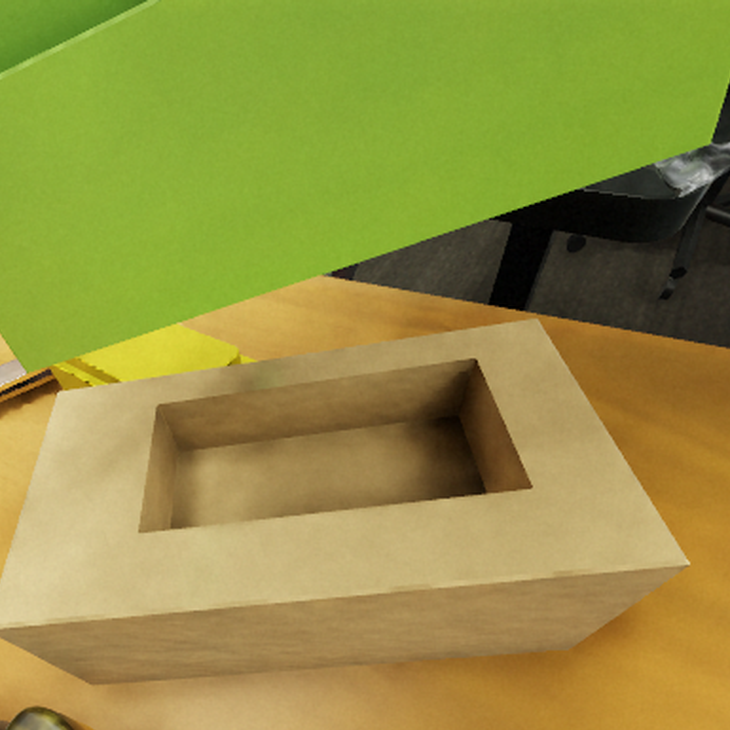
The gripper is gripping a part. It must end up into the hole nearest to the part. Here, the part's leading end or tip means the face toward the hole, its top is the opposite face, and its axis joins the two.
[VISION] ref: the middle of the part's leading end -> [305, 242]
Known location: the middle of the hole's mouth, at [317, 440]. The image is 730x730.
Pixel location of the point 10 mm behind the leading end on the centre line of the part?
[285, 131]

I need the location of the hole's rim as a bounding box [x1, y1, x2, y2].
[138, 357, 535, 533]

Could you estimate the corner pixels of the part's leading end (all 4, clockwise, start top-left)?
[100, 290], [535, 133], [716, 146], [26, 374]

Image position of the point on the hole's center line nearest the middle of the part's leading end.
[306, 240]

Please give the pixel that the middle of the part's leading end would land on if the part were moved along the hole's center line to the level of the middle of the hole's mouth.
[316, 442]

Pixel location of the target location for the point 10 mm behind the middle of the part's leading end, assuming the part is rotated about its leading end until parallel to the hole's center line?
[299, 132]

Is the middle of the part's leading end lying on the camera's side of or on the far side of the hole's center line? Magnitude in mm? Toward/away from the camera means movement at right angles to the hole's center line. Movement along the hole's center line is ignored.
0 mm

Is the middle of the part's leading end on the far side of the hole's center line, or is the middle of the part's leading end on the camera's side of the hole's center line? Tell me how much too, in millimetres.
0 mm

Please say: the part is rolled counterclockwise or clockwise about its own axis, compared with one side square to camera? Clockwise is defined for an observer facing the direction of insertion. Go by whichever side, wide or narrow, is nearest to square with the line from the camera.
Counterclockwise

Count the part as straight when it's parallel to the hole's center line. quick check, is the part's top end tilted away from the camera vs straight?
yes

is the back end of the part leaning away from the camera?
yes

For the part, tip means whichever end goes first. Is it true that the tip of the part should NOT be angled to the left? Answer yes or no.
no

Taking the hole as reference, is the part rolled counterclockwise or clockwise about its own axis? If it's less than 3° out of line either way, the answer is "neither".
neither
